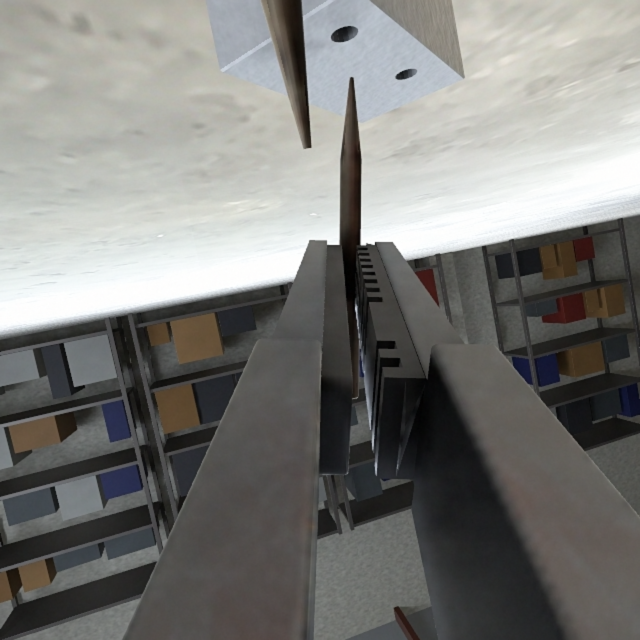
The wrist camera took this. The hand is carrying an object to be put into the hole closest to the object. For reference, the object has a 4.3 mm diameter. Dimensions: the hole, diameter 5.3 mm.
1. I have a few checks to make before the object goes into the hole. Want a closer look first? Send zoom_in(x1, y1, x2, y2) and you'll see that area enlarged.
zoom_in(210, 0, 470, 260)
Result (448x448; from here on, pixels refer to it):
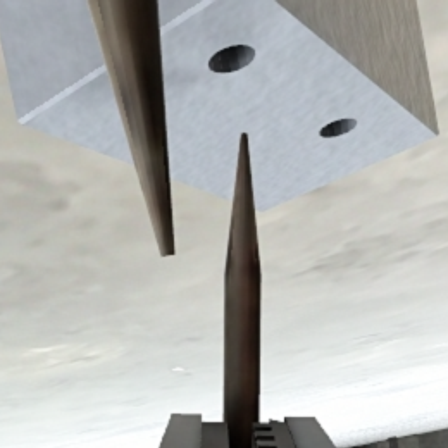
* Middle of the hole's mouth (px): (231, 59)
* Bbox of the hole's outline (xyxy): [208, 44, 255, 73]
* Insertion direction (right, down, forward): [-0.20, -0.98, -0.07]
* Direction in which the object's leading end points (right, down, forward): [0.01, -1.00, -0.07]
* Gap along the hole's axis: 6.8 mm
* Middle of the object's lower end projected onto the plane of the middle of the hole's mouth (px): (232, 74)
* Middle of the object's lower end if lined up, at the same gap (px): (243, 121)
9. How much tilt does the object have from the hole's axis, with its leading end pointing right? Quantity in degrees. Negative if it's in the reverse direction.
11
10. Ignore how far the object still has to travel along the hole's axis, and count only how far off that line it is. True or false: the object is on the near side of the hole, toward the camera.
False
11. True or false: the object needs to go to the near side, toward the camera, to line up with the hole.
True
